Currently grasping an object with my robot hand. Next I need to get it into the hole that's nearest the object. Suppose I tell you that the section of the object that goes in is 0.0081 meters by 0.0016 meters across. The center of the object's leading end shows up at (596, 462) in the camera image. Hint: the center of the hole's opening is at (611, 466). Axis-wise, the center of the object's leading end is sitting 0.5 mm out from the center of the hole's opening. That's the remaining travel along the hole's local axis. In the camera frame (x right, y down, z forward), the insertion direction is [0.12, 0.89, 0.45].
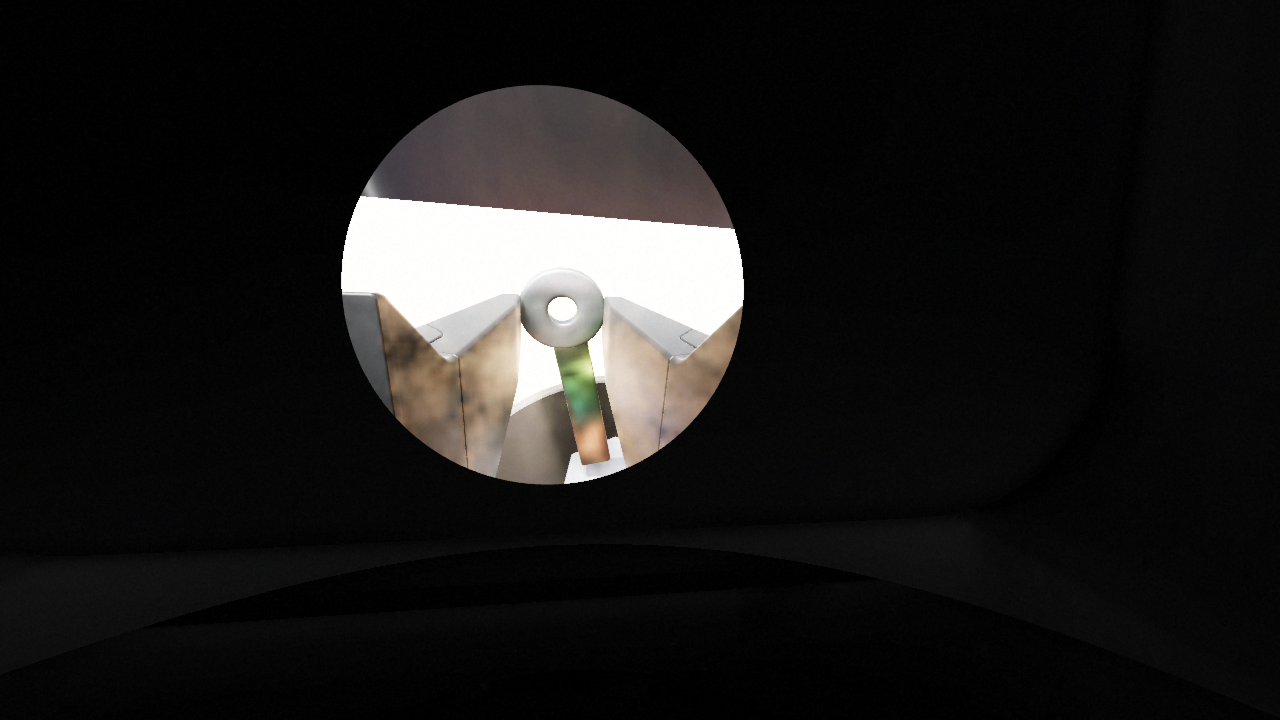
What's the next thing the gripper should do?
Tilt the object's back end 3 degrees farther from the camera, pivoting on its leading end. Roll it 10 degrees clockwise, as seen from its back end. Move the object 3.7 mm right and 2.4 mm closer to the camera. Then guide it straight in.
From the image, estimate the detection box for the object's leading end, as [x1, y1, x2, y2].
[581, 458, 610, 466]
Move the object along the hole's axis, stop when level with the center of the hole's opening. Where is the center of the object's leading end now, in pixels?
(596, 464)
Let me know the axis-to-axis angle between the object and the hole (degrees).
3 degrees
